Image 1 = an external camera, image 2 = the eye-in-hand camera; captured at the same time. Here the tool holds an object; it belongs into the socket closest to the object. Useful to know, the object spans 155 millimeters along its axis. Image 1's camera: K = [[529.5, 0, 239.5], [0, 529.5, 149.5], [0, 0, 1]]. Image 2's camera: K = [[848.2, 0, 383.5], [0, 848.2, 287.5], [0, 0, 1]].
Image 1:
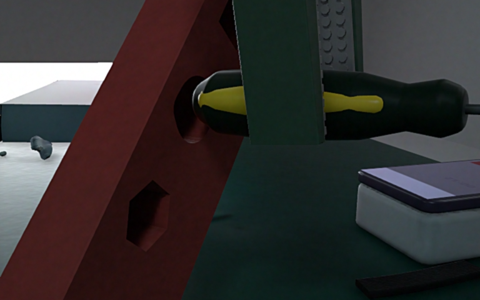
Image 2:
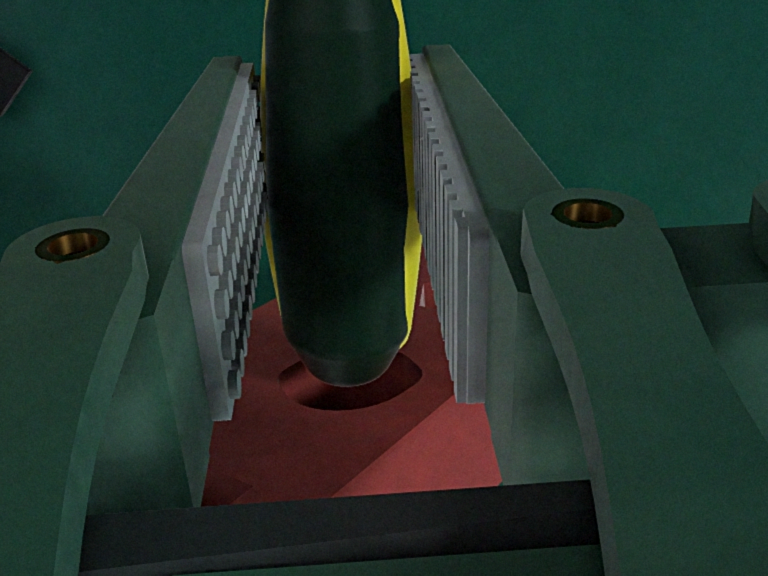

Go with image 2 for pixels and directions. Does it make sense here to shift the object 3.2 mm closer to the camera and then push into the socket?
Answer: Not yet. That move goes the wrong way. Tilt the object's rear end 3.6° left and 4.2° farther from the camera, pivoting on its leading end. Shift the object 3.2 mm farther from the camera. Then slide it straight in.
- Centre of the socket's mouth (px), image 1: (195, 109)
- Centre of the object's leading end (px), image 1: (200, 101)
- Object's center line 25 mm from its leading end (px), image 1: (257, 103)
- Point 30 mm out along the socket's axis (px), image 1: (266, 117)
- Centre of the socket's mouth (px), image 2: (349, 375)
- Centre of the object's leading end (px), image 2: (348, 372)
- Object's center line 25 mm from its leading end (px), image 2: (343, 249)
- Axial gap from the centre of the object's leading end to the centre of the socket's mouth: 2.4 mm
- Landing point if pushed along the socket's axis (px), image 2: (349, 383)
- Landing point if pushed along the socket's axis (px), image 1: (195, 101)
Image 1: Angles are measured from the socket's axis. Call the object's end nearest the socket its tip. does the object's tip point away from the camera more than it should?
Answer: yes
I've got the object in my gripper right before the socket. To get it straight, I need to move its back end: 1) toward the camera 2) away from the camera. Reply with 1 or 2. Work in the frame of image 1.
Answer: 2
